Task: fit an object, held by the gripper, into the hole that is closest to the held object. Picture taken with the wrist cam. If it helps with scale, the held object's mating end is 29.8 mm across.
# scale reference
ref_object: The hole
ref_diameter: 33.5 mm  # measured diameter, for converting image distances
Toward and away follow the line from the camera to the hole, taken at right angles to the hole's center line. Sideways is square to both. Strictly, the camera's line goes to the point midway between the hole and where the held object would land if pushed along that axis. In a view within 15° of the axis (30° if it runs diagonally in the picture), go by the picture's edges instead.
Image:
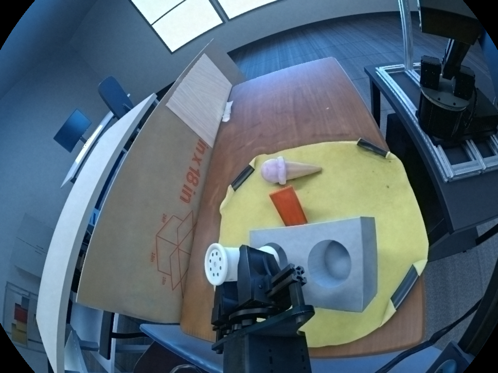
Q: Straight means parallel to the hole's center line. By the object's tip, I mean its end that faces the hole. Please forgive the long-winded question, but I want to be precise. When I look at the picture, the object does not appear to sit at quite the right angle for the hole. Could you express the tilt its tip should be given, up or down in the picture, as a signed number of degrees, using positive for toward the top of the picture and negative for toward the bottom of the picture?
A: +5°
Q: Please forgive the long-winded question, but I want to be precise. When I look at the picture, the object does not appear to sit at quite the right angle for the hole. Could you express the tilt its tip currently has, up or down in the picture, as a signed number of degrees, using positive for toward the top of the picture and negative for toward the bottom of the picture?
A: -5°
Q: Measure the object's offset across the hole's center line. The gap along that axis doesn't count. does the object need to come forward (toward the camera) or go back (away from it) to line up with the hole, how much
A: forward, 3.7 mm
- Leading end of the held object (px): (266, 263)
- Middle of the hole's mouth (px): (271, 262)
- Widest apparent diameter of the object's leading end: 35 px
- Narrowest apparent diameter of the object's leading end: 24 px
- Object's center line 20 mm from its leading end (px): (247, 264)
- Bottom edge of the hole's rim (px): (275, 281)
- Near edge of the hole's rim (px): (287, 259)
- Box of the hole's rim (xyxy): [258, 242, 287, 281]
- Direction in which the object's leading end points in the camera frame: [0.79, 0.21, 0.57]
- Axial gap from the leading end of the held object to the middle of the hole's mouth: 2.4 mm
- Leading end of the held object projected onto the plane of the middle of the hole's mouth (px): (268, 262)
